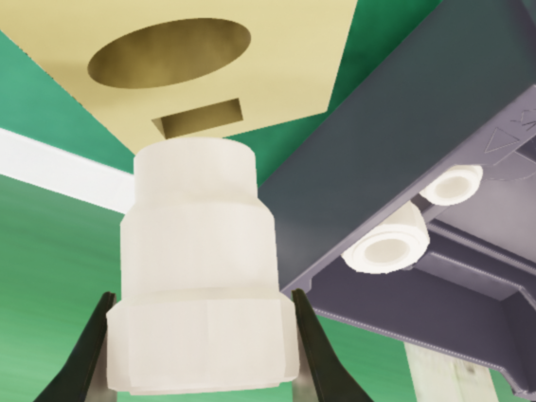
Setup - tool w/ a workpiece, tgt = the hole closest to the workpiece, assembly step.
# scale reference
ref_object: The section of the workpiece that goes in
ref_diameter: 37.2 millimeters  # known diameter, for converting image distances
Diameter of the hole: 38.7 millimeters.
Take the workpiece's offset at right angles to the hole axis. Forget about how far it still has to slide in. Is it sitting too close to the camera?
No
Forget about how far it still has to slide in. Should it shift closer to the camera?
Yes
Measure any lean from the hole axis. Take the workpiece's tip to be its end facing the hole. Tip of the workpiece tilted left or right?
Right
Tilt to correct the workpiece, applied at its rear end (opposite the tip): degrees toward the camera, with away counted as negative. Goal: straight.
-6.1°
